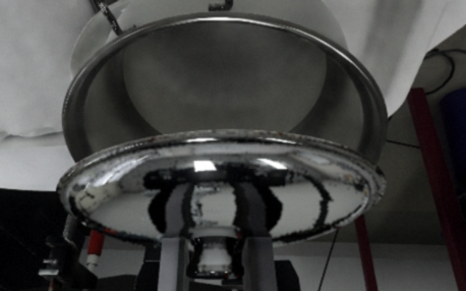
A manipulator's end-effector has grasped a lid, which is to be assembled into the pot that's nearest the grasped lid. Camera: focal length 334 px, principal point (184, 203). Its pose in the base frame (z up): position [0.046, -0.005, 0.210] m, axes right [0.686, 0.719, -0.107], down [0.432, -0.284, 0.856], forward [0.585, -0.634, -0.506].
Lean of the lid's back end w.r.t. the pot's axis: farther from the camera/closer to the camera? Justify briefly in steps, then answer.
If it were straight, the lid would be seen about 59° from end-on
It's seen about 71° from end-on
Its back end leans 71 - 59 = 12° farther from the camera, so its leading end points closer to the camera
Answer: farther

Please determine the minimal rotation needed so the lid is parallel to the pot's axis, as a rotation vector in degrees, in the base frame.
[-4, -13, 0]

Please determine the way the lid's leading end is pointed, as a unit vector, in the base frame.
[-0.22, 0.07, -0.97]

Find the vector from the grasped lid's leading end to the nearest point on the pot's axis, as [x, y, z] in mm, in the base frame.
[-0.5, -0.8, 0.0]
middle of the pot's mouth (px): (215, 164)
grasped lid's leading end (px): (216, 200)
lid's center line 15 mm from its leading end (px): (217, 248)
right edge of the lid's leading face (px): (365, 198)
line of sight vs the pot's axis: 52°
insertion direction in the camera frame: [0.11, -0.86, 0.51]
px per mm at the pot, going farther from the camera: 1.8
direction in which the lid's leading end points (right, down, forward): [0.01, -0.95, 0.32]
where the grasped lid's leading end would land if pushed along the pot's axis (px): (218, 163)
